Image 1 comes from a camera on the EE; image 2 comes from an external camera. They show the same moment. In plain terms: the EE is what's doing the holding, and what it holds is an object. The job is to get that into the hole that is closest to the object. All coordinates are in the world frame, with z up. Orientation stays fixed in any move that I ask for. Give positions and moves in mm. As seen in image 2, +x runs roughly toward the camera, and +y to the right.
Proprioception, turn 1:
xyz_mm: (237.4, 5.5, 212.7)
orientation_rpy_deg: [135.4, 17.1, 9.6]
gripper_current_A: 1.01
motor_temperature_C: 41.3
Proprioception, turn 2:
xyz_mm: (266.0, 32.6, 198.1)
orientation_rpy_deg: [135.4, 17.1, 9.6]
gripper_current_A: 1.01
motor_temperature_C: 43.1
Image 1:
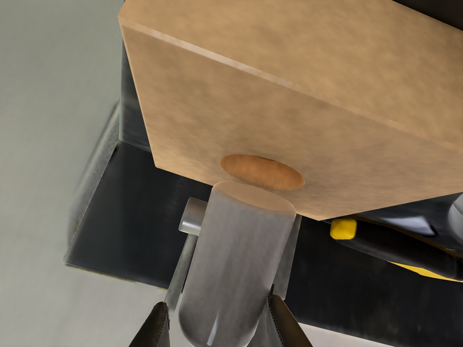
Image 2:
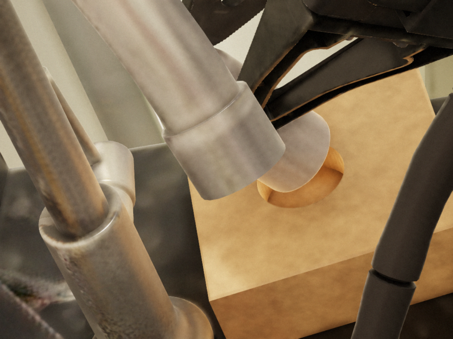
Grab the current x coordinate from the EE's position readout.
266.0
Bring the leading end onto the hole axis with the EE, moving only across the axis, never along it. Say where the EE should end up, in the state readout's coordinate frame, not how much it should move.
(266.5, 30.6, 198.1)
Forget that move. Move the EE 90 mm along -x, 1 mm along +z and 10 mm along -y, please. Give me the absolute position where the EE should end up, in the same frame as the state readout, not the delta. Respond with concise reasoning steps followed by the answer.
Now at (266.0, 32.6, 198.1)
Move by (-90.0, -10.0, 1.0)
x: 266.0 - 90.0 = 176.0
y: 32.6 - 10.0 = 22.6
z: 198.1 + 1.0 = 199.1
=> (176.0, 22.6, 199.1)
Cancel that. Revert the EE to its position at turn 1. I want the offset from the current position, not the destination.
(-28.6, -27.1, 14.6)
